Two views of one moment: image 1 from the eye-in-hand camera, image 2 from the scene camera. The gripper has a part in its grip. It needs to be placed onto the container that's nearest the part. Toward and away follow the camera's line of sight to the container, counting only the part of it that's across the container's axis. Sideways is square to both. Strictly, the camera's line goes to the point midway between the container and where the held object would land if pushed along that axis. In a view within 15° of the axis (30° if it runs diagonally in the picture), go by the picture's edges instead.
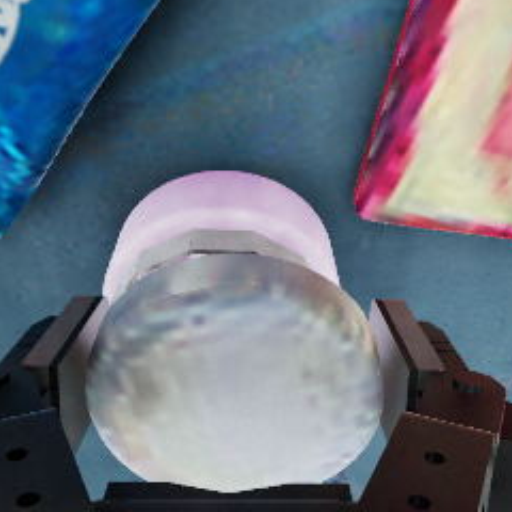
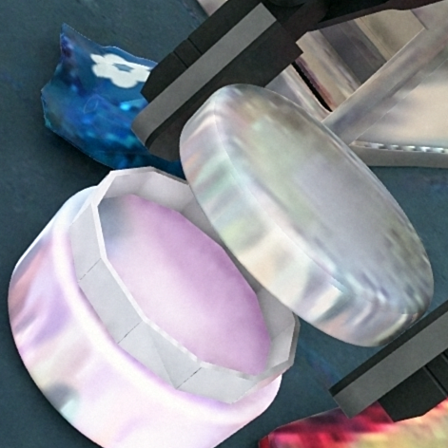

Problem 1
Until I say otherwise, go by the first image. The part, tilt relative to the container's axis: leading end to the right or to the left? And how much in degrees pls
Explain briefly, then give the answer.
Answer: Leading end at [236, 370]
10 mm back along its center line: [235, 406]
If it were straight, that would be at [235, 407]
The difference has a component of 0.4 px to the left
At about 5.05 px/mm, that's 0.4 / 5.05 = 0.1 mm
Its tail end leans asin(0.1 / 10) = 1° that way, so its leading end points to the right
Answer: Right, 1°

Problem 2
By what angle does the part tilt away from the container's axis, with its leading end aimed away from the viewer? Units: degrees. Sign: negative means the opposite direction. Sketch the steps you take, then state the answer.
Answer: Leading end at [236, 370]
10 mm back along its center line: [235, 406]
If it were straight, that would be at [235, 407]
The difference has a component of 1.5 px toward the viewer
At about 3.43 px/mm, that's 1.5 / 3.43 = 0.4 mm
Its tail end leans asin(0.4 / 10) = 2° that way, so its leading end points away from the viewer
Answer: 2

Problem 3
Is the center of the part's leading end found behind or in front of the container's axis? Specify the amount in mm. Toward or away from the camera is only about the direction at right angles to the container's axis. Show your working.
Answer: The first image: leading end at [236, 370], container at [219, 337]
The second image: leading end at [293, 222], container at [200, 266]
Let g be the gap along the axis, d the offset away from the first image's camera, and s the offset to the right in the first image
s ≈ 4.2 mm
In the first image it looks 6.5 mm out along the axis: 0.69 g + 0.72 d - 0.01 s = 6.5
In the second image it looks 19.7 mm out along the axis: 0.85 g - 0.5 d - 0.14 s = 19.7
Solving: g = 18.7 mm, d = -8.8 mm
Answer: In front, 8.8 mm
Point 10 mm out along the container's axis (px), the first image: [217, 368]
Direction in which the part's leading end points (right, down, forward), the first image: [-0.02, -0.50, 0.87]
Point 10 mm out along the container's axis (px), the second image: [231, 236]
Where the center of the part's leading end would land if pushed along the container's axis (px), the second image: [234, 275]
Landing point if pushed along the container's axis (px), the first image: [238, 310]
